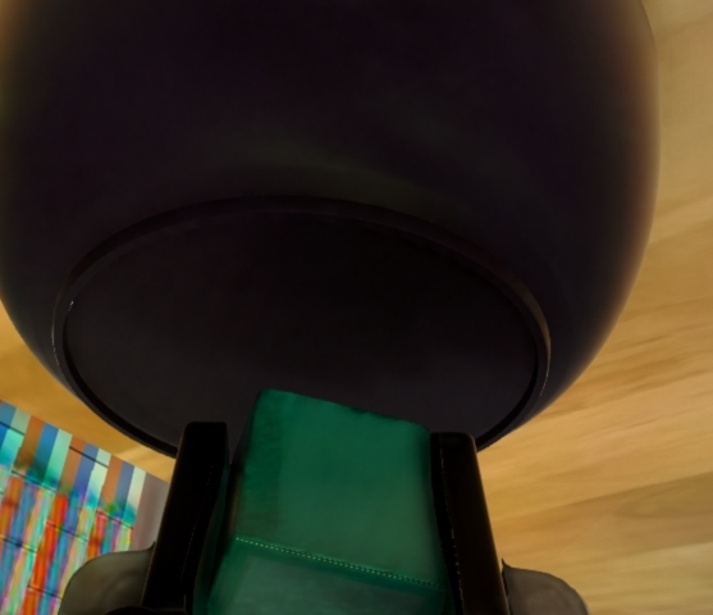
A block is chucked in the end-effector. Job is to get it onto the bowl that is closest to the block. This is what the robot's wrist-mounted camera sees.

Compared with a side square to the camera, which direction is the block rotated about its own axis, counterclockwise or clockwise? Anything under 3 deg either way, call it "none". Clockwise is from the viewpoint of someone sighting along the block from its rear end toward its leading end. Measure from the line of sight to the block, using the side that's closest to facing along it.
clockwise
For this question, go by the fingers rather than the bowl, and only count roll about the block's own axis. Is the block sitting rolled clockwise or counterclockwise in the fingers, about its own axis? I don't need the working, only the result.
clockwise
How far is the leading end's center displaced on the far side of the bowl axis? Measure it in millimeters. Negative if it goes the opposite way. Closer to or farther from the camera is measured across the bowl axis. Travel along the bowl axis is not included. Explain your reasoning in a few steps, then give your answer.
Leading end at (327, 450), bowl at (298, 374)
Gap along the axis ≈ 23.7 mm
Pushed straight on, it lands at (332, 345)
Its miss has a component of 30.9 px towards the camera
Scale that way ≈ 2.63 px/mm
Offset = 30.9 / 2.63 = 11.7 mm
Answer: -11.7
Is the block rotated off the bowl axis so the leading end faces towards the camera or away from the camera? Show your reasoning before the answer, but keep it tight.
If it were straight, the block would be seen about 63° from end-on
It's seen about 45° from end-on
Its rear end leans 63 - 45 = 18° towards the camera, so its leading end points away from the camera
Answer: away
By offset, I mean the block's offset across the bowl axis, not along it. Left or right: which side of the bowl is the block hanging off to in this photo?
right
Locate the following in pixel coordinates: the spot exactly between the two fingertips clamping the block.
(327, 458)
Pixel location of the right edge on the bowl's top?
(530, 389)
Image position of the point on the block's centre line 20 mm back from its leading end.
(323, 538)
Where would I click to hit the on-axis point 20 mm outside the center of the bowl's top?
(291, 458)
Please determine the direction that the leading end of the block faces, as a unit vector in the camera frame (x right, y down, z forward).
[0.06, -0.57, 0.82]
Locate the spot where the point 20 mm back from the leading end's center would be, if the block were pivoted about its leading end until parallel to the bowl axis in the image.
(322, 557)
